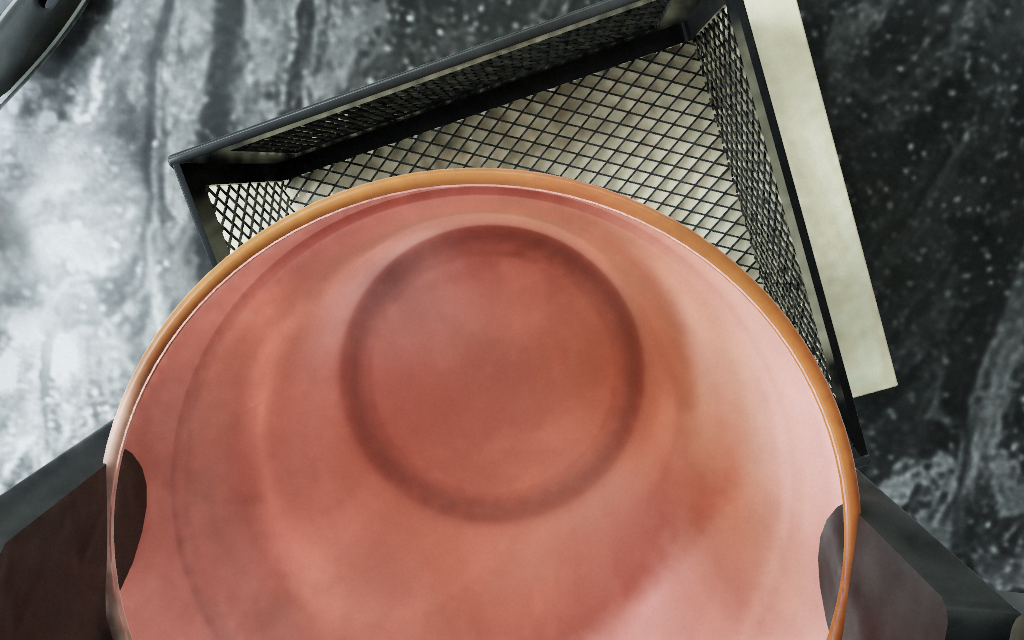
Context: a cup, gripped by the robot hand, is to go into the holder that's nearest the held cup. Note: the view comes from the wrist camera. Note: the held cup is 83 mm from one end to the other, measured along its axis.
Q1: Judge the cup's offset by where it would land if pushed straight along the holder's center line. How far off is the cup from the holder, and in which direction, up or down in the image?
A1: 11.8 mm down
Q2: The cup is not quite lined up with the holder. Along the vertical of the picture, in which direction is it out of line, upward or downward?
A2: Downward
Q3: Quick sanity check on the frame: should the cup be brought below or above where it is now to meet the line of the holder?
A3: Above
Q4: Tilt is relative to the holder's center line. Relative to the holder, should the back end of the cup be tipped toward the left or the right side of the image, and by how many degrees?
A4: Toward the left side, 4 degrees
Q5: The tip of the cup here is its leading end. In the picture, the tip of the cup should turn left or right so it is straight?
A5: right
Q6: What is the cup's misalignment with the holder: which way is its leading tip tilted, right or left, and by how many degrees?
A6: Left, 4 degrees
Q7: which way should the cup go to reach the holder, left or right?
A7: right
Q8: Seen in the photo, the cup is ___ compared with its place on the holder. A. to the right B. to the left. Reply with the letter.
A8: B
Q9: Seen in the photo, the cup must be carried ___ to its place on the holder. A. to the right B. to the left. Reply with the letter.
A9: A
